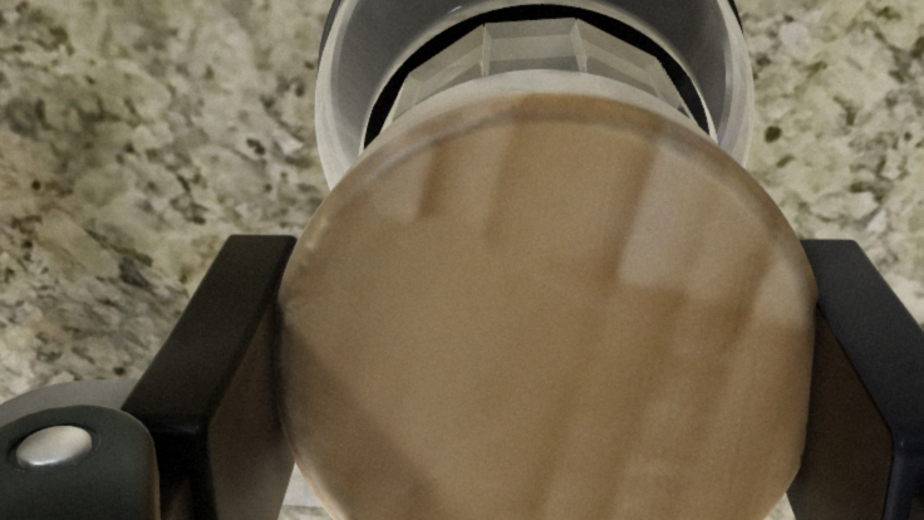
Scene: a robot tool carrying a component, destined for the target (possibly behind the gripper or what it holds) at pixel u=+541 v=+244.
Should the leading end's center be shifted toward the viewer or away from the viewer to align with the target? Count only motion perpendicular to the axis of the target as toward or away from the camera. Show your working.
Leading end at (539,298), target at (541,244)
Gap along the axis ≈ 5.7 mm
Pushed straight on, it lands at (537,276)
Its miss has a component of 31.6 px away from the viewer
Scale that way ≈ 8.15 px/mm
Offset = 31.6 / 8.15 = 3.9 mm
=> toward

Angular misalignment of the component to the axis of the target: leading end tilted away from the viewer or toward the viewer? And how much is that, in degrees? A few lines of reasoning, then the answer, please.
If it were straight, the component would be seen about 26° from end-on
It's seen about 18° from end-on
Its tail end leans 26 - 18 = 8° toward the viewer, so its leading end points away from the viewer
=> away, 8°

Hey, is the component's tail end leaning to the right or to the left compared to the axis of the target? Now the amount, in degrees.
0°
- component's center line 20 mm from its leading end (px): (542,366)
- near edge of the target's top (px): (527,54)
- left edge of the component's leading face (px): (315,313)
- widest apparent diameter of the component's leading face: 458 px
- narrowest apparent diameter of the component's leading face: 433 px
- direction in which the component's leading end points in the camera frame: [0.07, -0.26, 0.96]
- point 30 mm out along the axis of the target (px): (552,379)
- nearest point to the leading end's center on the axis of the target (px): (543,265)
